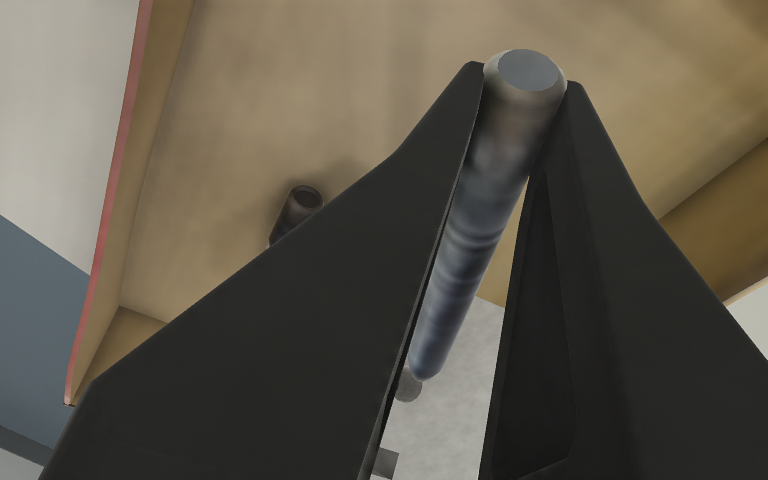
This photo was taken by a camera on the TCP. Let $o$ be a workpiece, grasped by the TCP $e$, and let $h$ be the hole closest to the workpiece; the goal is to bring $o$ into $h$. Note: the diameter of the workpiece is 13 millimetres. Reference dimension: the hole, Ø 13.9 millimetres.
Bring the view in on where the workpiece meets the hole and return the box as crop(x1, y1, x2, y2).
crop(370, 280, 550, 460)
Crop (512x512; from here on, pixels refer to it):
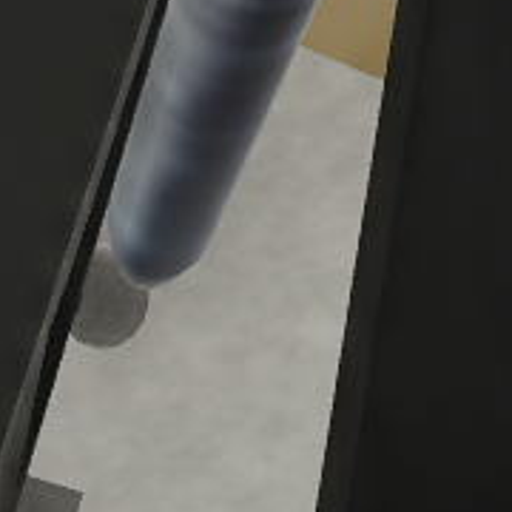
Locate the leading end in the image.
(144, 266)
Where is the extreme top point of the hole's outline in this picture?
(106, 243)
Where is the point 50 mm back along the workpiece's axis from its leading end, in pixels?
(195, 120)
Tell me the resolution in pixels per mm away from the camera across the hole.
6.7
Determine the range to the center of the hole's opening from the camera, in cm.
22.4 cm
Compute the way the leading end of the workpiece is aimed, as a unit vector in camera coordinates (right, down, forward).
[-0.05, 0.52, 0.86]
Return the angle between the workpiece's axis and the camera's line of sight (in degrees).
19°
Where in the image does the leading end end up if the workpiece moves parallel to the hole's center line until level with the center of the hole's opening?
(117, 264)
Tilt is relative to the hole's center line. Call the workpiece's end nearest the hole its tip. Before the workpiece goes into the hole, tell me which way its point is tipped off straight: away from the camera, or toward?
Away
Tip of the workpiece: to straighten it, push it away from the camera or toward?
Toward
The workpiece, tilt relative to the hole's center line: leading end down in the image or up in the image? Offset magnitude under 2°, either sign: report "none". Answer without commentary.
Down
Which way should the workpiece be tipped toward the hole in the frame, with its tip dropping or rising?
rising
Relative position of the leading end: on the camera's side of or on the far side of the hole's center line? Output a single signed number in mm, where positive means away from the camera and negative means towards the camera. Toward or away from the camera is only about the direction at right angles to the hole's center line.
1.8
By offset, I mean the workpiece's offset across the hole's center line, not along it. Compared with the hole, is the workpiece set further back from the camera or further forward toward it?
Further back
